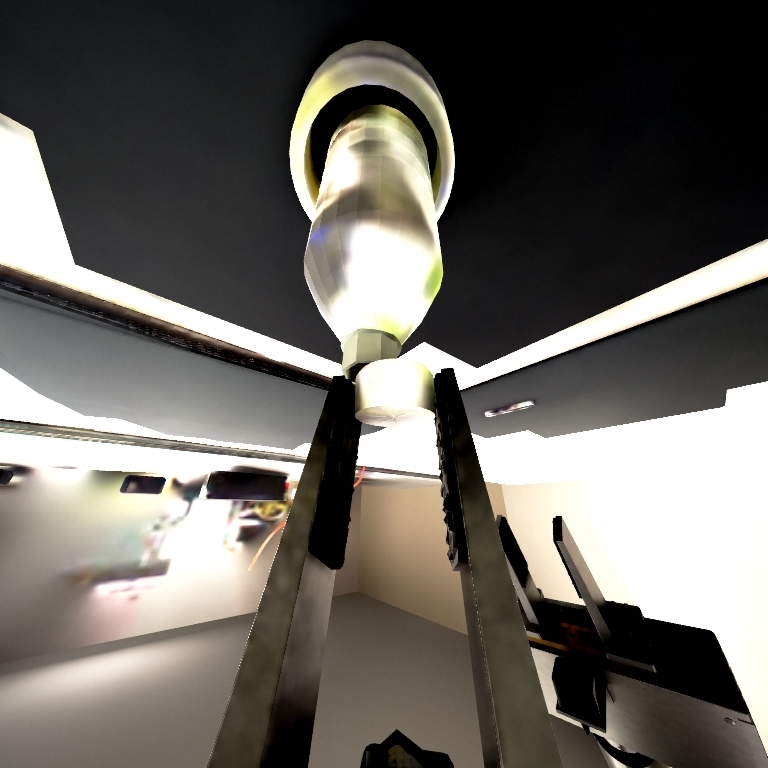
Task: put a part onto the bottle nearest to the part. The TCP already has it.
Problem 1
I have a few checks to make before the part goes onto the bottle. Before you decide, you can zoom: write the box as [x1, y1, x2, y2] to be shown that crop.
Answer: [310, 270, 490, 450]
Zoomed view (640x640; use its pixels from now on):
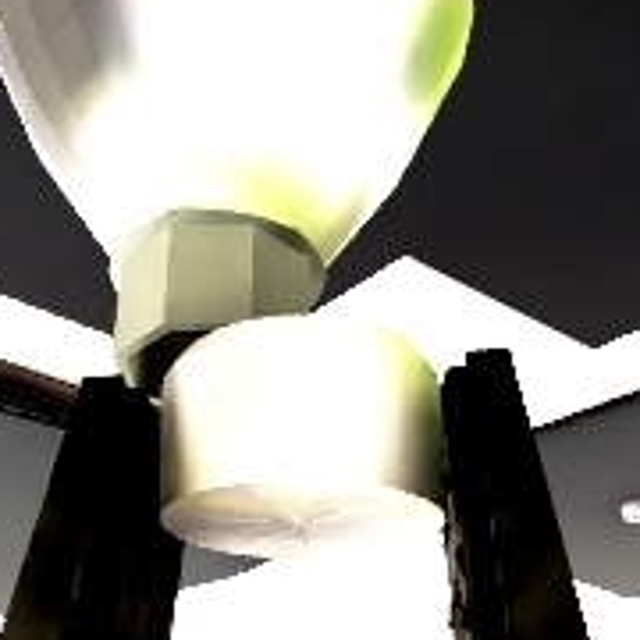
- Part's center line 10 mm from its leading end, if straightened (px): (302, 461)
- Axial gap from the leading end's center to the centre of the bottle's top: 3.4 mm
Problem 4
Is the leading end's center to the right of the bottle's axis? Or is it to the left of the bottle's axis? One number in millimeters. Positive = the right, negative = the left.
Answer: 9.4
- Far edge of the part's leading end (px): (295, 424)
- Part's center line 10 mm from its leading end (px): (301, 463)
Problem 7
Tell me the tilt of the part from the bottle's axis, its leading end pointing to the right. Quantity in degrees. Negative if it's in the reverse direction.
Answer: 0
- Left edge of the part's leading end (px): (169, 372)
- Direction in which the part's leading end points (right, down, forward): [0.01, -0.92, 0.40]
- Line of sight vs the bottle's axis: 61°
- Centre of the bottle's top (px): (215, 374)
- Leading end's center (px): (301, 374)
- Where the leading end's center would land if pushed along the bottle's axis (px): (300, 346)
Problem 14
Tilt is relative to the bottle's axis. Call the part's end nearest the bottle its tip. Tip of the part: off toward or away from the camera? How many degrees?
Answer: Toward, 3°
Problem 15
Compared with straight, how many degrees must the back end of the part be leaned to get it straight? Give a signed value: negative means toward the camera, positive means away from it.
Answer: -3°
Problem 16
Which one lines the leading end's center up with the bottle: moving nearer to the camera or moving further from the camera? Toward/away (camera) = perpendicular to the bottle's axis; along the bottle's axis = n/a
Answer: Further
